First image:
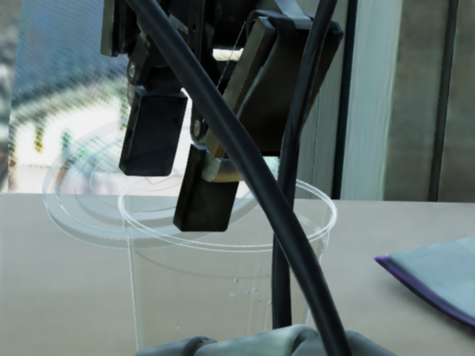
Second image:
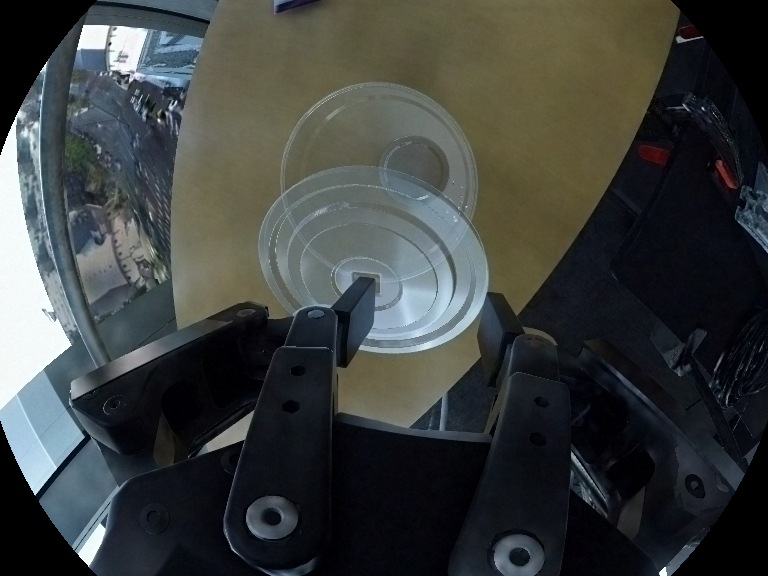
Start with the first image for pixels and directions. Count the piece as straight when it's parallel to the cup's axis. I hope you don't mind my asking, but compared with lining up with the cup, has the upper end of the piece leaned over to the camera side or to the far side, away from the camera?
Camera side

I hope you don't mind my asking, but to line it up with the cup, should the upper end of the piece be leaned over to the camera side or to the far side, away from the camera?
Far side

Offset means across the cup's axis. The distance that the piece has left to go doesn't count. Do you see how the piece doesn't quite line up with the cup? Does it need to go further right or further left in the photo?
It needs to go further right.

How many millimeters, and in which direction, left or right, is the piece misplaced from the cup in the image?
29 mm, left

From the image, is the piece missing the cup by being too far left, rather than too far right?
Yes

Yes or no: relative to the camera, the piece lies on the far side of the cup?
No

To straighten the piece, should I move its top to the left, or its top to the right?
Top to the right

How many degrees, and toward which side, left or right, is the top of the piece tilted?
12 degrees, left
